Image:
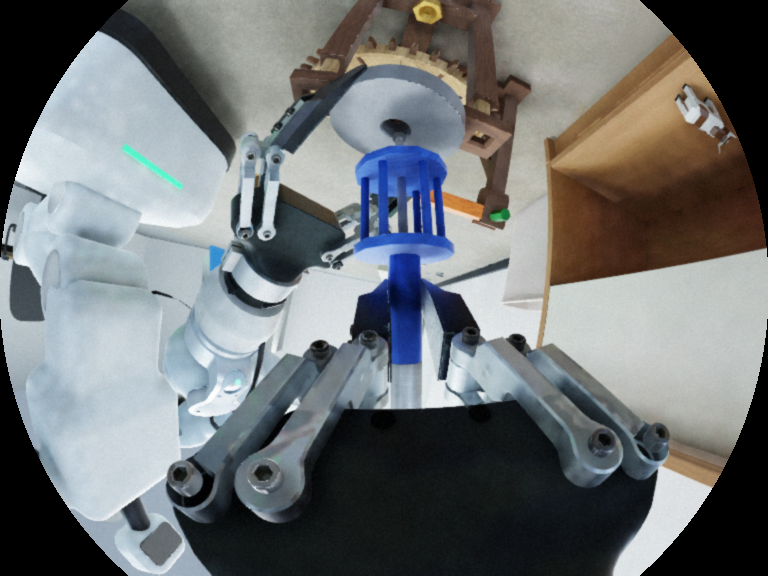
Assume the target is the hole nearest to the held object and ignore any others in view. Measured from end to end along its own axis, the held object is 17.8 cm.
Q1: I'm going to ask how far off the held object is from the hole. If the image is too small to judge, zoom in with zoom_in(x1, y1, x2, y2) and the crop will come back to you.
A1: zoom_in(340, 90, 440, 190)
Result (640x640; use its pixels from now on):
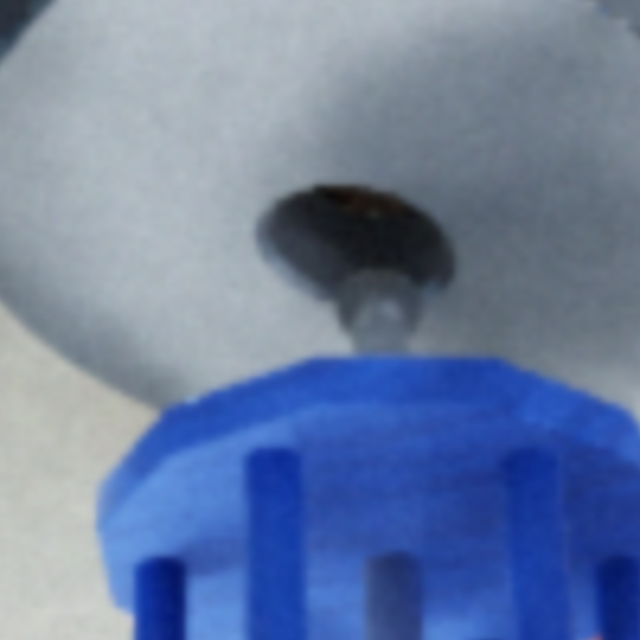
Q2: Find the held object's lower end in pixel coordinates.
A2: [377, 277]
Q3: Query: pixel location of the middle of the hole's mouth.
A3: [355, 249]
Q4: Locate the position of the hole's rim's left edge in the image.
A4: [262, 229]
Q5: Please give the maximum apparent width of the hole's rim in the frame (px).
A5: 189 px
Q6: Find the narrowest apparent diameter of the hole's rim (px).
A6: 112 px
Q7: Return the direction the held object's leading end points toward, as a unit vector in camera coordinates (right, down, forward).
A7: [-0.01, -1.00, 0.09]
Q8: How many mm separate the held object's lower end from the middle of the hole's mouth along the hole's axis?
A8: 1.0 mm
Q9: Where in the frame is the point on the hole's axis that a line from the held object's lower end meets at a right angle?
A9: [353, 257]
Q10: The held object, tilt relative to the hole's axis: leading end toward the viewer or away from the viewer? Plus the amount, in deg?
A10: away, 1°
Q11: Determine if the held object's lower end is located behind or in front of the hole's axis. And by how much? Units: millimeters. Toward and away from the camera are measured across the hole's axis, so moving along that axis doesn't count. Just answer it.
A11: behind, 2.1 mm
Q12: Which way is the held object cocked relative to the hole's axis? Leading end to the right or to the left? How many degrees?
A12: left, 12°
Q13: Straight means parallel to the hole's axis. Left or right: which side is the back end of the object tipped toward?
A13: Right
